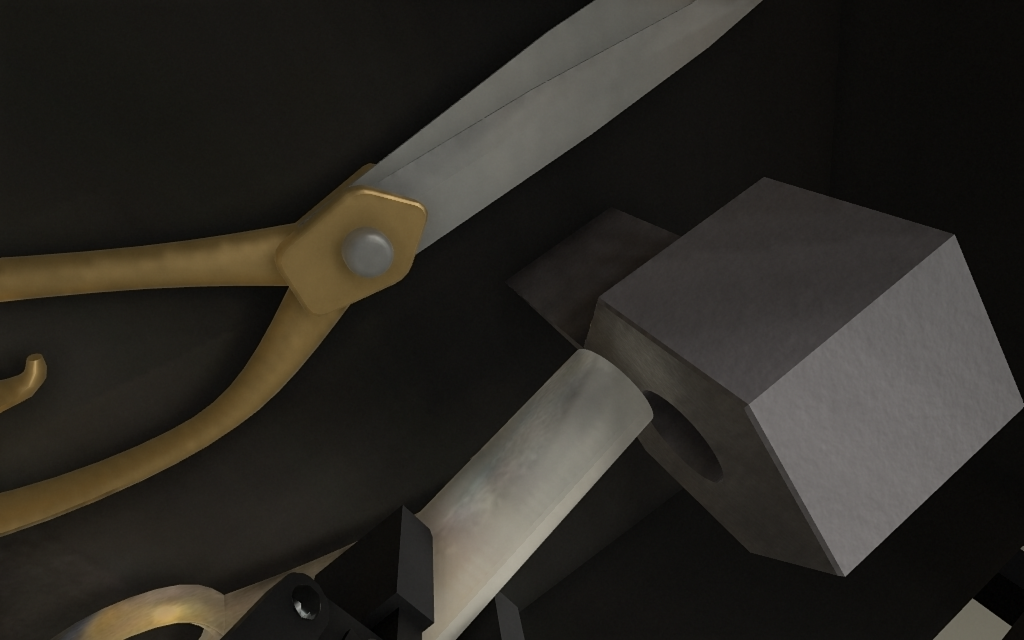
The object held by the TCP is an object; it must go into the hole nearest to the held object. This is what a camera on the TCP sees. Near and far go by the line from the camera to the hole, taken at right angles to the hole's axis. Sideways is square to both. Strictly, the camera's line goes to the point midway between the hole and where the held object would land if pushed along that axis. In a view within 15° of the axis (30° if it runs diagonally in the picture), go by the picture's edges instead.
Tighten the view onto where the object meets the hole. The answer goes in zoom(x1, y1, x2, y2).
zoom(370, 130, 880, 640)
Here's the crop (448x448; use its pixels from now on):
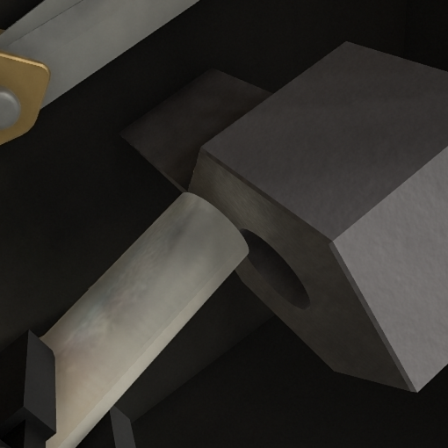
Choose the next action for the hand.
Swing the object's rear end 9° toward the top of the picture, pivoting on its leading end. Move the object 14.5 mm toward the bottom of the picture and 6.9 mm away from the viewer. Then slide it straight in.
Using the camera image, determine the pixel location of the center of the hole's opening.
(271, 268)
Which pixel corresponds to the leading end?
(214, 222)
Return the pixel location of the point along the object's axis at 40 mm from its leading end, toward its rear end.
(76, 371)
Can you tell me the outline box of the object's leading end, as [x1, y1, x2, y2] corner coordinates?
[182, 191, 249, 253]
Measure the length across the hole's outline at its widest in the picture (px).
105 px
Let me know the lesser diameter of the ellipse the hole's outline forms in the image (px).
28 px
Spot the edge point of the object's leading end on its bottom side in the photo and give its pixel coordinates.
(248, 253)
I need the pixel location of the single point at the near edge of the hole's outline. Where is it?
(286, 262)
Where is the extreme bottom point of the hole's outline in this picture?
(307, 310)
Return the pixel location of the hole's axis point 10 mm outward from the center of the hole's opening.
(236, 297)
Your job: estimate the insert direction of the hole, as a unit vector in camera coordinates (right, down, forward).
[0.80, -0.57, 0.16]
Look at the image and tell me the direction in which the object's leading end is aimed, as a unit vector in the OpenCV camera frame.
[0.70, -0.68, 0.21]
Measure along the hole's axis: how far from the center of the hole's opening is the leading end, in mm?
5.0 mm
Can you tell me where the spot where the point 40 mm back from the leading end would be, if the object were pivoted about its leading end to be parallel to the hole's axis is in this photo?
(56, 344)
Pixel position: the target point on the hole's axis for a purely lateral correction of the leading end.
(254, 282)
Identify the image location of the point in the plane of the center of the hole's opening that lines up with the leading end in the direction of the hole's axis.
(232, 208)
